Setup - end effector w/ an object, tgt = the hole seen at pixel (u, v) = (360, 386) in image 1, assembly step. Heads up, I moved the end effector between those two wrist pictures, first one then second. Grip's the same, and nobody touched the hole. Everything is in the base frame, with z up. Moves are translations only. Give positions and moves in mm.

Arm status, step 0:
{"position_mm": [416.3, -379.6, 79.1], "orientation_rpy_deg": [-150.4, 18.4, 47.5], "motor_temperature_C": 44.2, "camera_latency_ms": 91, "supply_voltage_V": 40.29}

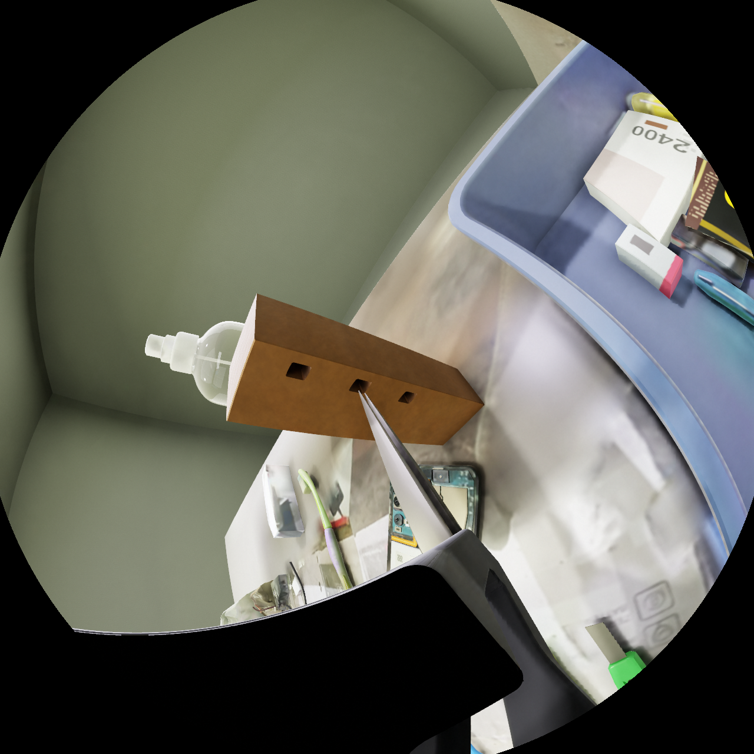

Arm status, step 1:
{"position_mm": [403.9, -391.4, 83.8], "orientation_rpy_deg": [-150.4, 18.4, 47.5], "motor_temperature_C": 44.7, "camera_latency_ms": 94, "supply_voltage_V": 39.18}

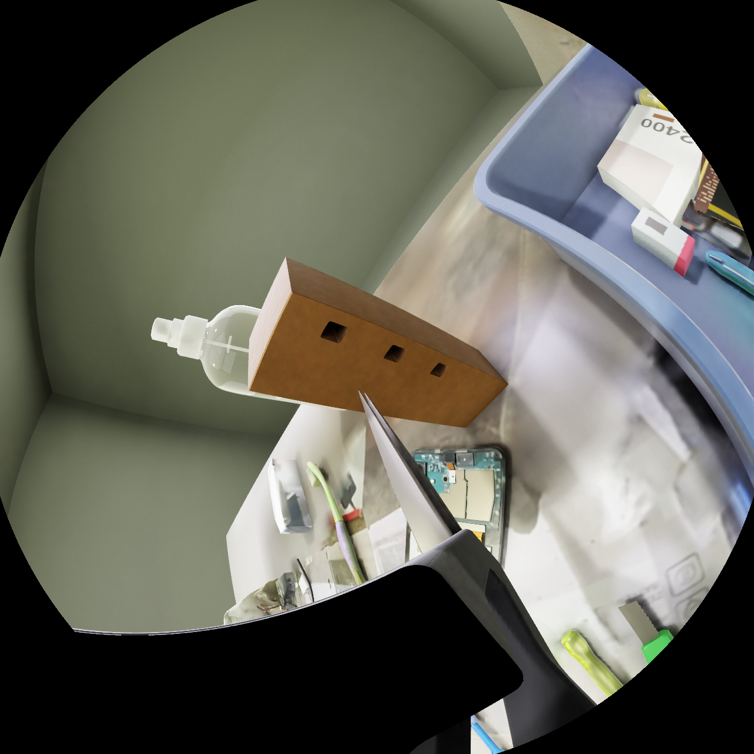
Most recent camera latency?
94 ms

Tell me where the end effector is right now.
[403.9, -391.4, 83.8]

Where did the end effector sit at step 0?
[416.3, -379.6, 79.1]

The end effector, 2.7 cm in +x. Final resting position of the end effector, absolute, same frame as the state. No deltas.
[430.9, -391.4, 83.8]
